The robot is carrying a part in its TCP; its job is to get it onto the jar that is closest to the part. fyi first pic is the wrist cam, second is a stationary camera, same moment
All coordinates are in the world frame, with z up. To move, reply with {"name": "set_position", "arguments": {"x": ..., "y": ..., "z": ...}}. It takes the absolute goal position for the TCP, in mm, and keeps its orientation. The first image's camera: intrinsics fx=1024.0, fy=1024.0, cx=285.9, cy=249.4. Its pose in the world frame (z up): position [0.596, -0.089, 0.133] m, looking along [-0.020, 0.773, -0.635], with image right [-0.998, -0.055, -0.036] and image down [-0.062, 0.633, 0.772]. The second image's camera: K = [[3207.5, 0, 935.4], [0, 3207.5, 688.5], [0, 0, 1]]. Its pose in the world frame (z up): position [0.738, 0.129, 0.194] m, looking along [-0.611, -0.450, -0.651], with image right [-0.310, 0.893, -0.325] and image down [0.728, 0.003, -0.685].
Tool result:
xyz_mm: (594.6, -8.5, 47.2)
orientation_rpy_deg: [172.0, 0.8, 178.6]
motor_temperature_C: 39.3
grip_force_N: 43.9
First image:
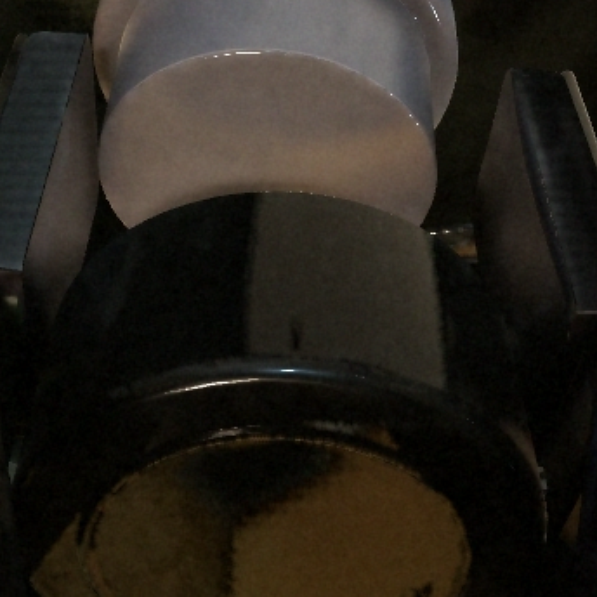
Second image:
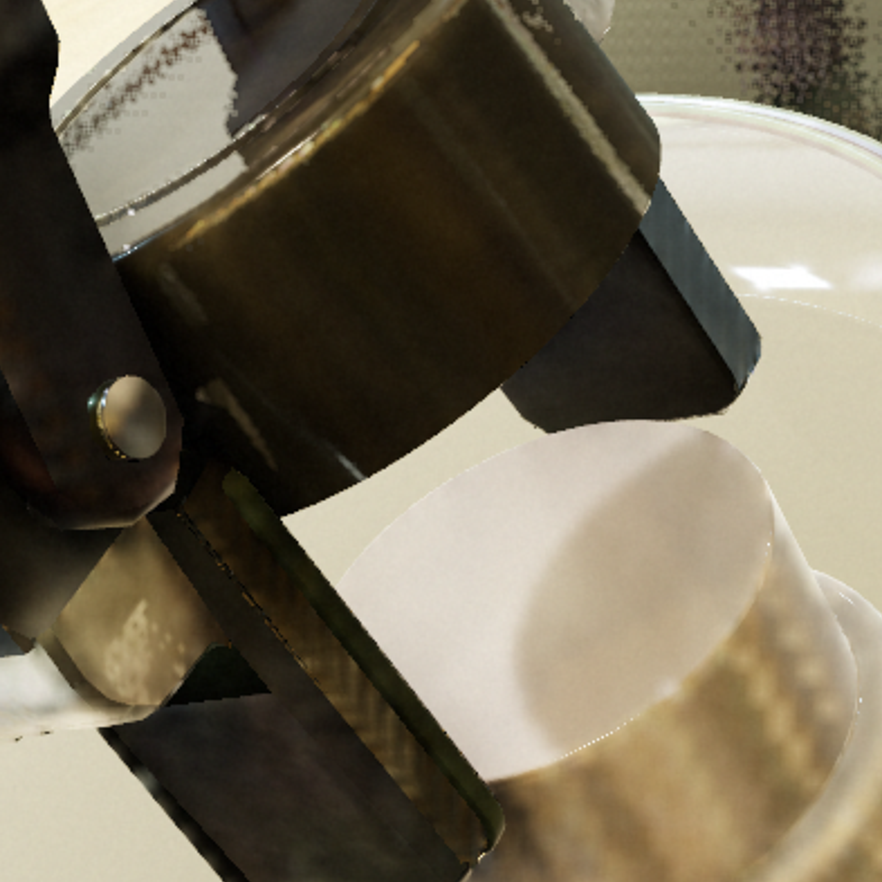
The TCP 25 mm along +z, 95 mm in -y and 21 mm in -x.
{"name": "set_position", "arguments": {"x": 573.6, "y": -103.5, "z": 72.2}}
